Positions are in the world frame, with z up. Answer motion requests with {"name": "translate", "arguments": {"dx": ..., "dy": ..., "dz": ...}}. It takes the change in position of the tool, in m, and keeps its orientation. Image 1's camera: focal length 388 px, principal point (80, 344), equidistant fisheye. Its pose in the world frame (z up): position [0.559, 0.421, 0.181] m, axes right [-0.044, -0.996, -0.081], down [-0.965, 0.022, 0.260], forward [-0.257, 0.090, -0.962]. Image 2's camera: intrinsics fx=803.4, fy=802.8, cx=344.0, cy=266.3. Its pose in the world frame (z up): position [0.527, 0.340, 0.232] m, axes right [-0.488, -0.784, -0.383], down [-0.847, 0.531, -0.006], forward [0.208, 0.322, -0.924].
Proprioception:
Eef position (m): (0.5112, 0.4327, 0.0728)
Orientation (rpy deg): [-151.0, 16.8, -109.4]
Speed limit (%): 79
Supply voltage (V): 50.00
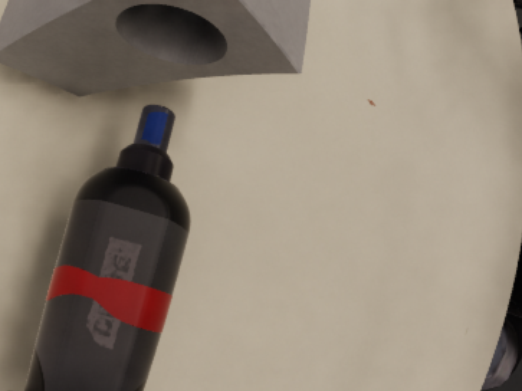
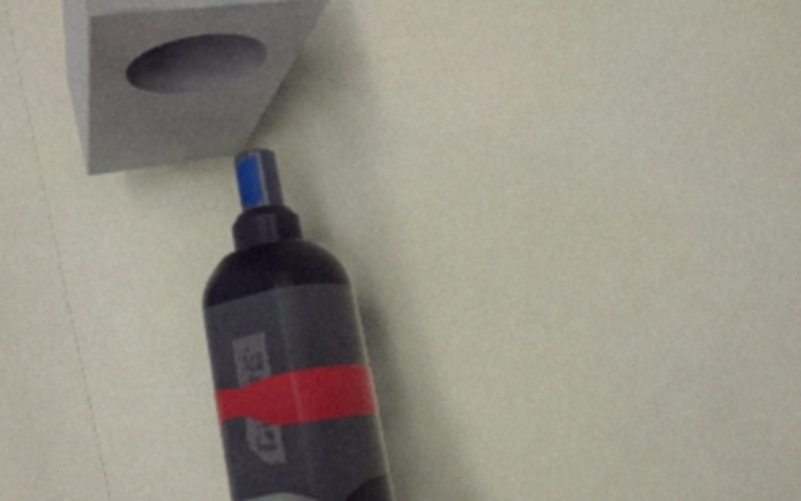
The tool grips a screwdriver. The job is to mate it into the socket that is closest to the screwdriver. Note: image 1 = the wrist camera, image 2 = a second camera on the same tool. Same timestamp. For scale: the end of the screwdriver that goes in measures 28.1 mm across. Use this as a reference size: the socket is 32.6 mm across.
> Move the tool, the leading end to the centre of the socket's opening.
{"name": "translate", "arguments": {"dx": 0.0208, "dy": -0.0038, "dz": 0.0125}}
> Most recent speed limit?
79%
